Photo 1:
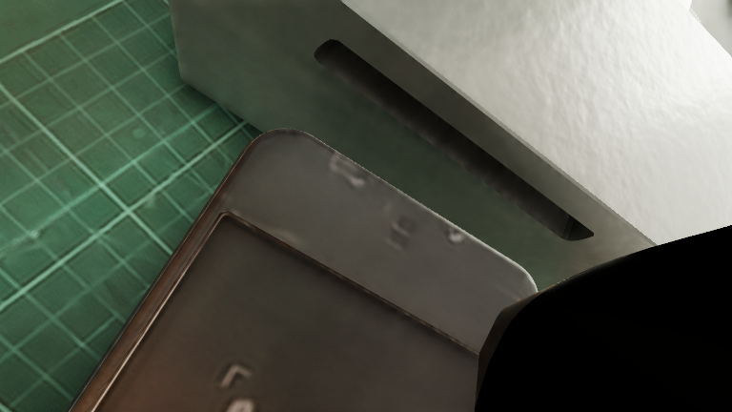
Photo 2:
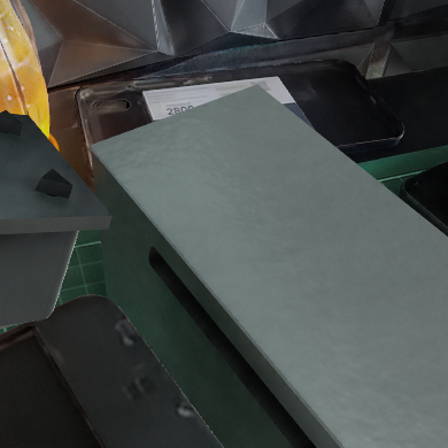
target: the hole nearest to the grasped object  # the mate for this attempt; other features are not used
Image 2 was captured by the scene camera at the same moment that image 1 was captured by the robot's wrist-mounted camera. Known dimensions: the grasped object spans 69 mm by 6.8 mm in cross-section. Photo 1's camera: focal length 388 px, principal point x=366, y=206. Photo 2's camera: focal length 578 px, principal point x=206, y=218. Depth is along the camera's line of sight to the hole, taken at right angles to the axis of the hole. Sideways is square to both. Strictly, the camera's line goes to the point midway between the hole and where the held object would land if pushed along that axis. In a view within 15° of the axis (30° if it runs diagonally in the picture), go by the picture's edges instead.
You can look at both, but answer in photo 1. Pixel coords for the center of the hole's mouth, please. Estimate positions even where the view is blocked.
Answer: x=465, y=153
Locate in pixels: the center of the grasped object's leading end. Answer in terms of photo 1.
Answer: x=418, y=201
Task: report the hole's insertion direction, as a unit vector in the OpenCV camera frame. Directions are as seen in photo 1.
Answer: [0.45, -0.84, 0.30]
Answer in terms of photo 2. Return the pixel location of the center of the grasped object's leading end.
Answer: x=176, y=381
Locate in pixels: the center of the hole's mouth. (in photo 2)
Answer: x=229, y=353
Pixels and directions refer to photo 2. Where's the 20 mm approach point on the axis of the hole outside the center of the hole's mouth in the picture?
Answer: x=155, y=398
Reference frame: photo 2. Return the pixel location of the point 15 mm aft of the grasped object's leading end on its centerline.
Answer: x=118, y=415
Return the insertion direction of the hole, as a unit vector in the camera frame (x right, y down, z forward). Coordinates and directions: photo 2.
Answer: [0.82, -0.38, 0.43]
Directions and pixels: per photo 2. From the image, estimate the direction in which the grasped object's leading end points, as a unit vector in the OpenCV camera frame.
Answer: [0.82, -0.39, 0.42]
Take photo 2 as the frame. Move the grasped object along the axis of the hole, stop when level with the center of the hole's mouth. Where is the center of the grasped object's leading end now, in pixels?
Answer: x=220, y=354
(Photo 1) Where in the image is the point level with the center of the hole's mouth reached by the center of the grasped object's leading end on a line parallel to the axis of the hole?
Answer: x=441, y=152
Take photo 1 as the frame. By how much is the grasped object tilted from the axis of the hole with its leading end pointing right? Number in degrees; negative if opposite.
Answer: 0
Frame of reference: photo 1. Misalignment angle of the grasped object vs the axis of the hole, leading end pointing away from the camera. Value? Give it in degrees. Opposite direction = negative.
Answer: 0
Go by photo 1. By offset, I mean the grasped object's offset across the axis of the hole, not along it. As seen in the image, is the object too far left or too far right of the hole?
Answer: Too far left
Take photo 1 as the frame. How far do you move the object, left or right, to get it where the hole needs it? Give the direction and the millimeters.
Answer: 5 mm right
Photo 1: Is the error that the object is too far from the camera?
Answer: Yes
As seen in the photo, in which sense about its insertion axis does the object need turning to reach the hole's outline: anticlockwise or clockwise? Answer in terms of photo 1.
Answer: clockwise
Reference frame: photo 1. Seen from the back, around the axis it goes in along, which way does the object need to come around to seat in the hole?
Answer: Clockwise
